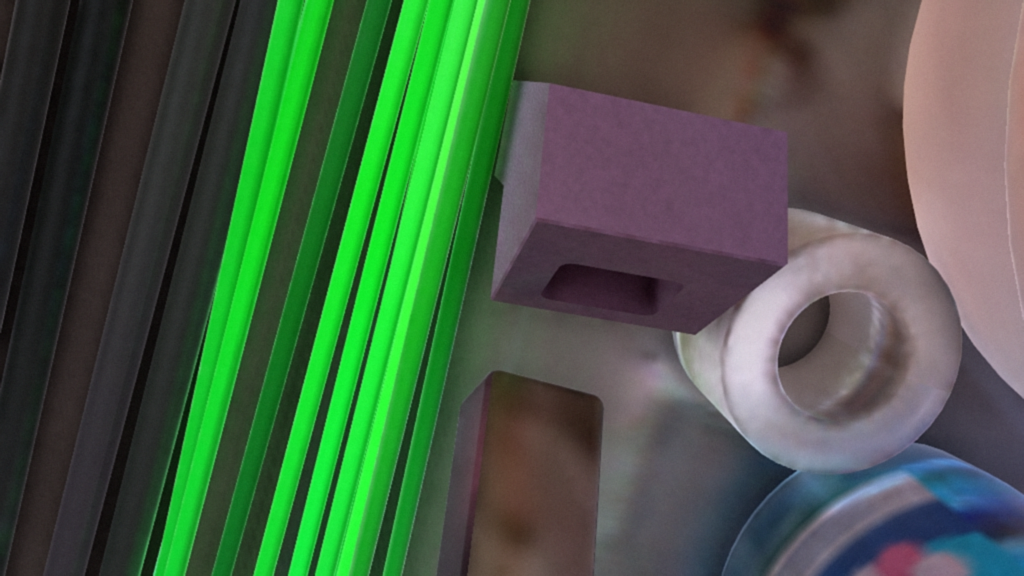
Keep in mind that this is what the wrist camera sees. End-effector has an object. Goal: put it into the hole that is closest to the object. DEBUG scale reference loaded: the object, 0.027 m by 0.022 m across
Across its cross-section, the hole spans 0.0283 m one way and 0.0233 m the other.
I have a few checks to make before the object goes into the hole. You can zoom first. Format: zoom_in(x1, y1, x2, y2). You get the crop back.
zoom_in(390, 86, 880, 576)
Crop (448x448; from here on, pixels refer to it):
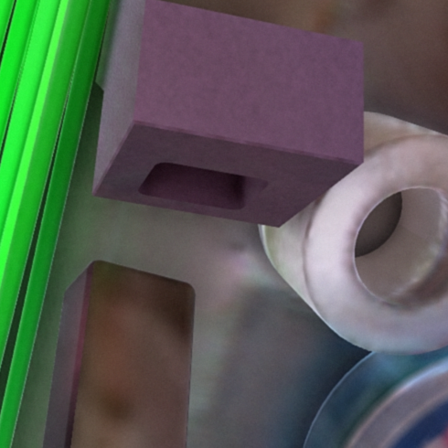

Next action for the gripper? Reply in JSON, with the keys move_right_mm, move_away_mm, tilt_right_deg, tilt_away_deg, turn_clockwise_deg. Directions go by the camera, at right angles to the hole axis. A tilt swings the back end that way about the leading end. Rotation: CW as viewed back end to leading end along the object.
{"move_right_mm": 15.4, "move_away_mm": -1.0, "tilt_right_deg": 0, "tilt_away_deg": 9, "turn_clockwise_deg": -8}

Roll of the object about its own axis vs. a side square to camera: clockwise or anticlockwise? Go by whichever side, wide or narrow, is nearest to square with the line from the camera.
Clockwise

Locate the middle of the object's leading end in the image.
(129, 283)

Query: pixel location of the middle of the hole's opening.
(201, 187)

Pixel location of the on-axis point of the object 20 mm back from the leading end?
(121, 363)

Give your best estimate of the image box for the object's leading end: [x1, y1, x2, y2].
[64, 253, 198, 310]

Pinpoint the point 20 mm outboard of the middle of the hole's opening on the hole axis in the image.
(195, 264)

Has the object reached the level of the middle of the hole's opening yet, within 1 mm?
No

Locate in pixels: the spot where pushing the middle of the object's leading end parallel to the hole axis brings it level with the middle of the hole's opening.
(139, 183)

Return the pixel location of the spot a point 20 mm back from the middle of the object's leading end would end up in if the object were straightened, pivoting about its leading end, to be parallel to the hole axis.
(121, 367)
